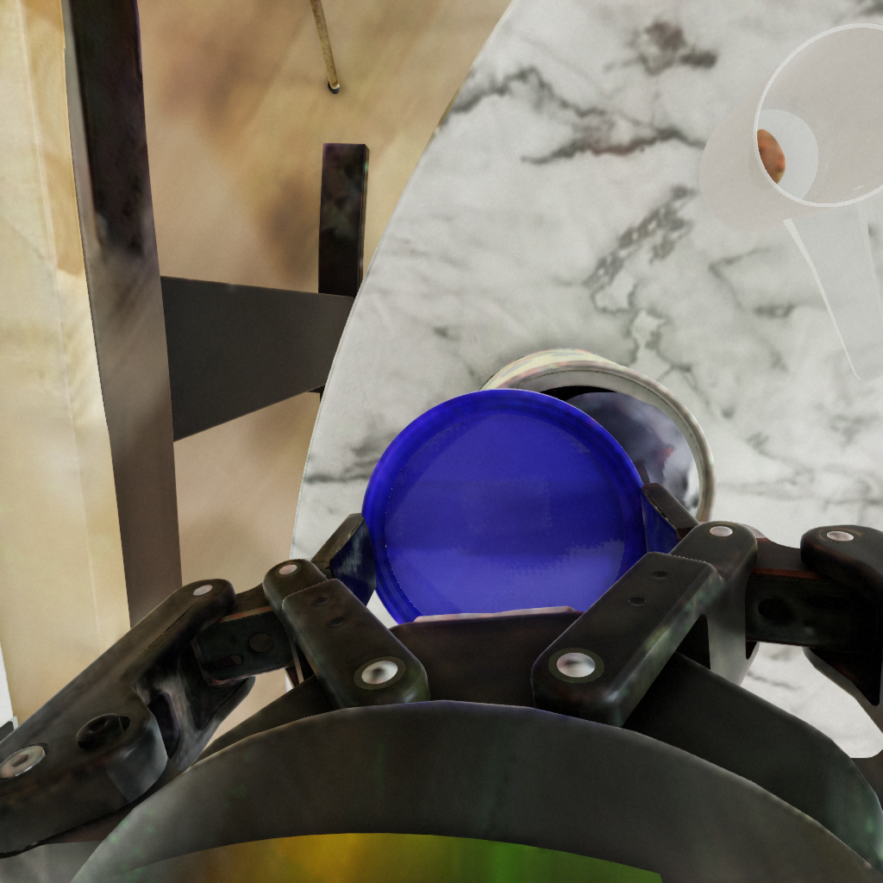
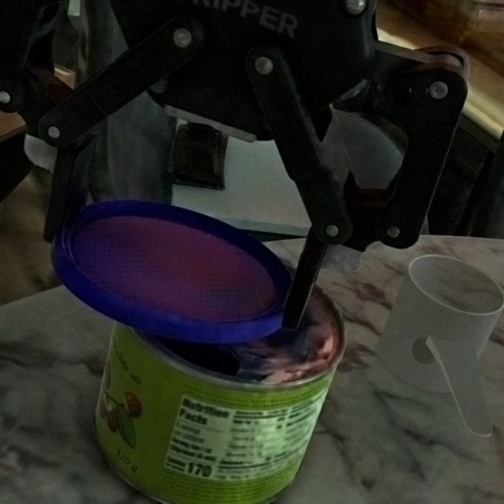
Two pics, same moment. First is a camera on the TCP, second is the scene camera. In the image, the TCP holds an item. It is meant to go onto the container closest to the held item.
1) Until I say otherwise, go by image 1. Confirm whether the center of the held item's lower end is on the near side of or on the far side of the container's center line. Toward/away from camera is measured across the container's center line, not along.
far side
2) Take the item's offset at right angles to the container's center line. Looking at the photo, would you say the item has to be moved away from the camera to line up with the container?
No
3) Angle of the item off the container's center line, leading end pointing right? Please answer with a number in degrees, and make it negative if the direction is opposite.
-1
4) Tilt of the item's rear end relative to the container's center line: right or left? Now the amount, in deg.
1° right
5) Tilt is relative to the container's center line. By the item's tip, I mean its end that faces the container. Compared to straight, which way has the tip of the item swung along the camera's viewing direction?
Away from the camera
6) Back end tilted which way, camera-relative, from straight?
Toward the camera.
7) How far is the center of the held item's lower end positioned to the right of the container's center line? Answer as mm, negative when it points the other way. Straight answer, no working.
-23.7
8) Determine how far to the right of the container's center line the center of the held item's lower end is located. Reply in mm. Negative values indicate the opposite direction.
-23.7
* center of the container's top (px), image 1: (574, 495)
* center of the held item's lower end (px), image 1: (501, 530)
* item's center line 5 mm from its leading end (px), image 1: (500, 535)
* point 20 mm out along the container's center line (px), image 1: (582, 519)
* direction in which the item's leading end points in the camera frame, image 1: [0.13, -0.11, 0.98]
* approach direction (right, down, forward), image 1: [0.13, -0.24, 0.96]
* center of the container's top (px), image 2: (235, 307)
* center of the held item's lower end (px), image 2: (173, 275)
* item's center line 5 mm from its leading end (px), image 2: (177, 262)
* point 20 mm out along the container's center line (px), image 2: (248, 262)
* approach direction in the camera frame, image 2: [-0.24, 0.82, 0.52]
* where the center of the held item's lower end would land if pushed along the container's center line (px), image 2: (168, 294)
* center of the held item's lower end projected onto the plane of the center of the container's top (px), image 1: (501, 520)
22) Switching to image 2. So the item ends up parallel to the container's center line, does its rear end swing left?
yes
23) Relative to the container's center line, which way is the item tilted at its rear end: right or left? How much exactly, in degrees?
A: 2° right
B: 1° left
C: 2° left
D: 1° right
A
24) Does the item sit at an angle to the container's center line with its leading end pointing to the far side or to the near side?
near side
